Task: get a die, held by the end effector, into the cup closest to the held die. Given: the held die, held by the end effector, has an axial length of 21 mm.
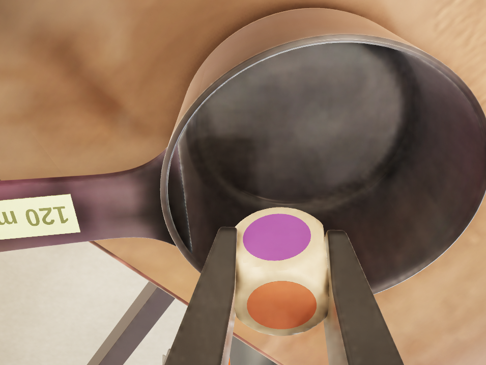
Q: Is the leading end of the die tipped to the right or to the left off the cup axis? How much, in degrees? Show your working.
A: Leading end at [279, 239]
20 mm back along its center line: [281, 301]
If it were straight, that would be at [291, 298]
The difference has a component of 10.4 px to the left
At about 4.62 px/mm, that's 10.4 / 4.62 = 2.3 mm
Its rear end leans asin(2.3 / 20) = 7° that way, so its leading end points to the right
Answer: 7° right
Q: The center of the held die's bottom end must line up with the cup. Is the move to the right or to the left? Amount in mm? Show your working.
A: Leading end at [279, 239], cup at [326, 191]
Gap along the axis ≈ 9.6 mm
Pushed straight in, it lands at [274, 215]
Its miss has a component of 56.8 px to the left
Scale that way ≈ 3.93 px/mm
Offset = 56.8 / 3.93 = 14.5 mm
Answer: 14.5 mm right
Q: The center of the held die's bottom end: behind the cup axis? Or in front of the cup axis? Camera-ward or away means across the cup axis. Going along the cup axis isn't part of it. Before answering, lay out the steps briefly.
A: Leading end at [279, 239], cup at [326, 191]
Gap along the axis ≈ 9.6 mm
Pushed straight in, it lands at [274, 215]
Its miss has a component of 9.6 px away from the viewer
Scale that way ≈ 3.14 px/mm
Offset = 9.6 / 3.14 = 3.1 mm
Answer: behind
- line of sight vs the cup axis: 37°
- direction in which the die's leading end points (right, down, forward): [0.05, -0.58, 0.82]
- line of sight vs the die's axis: 42°
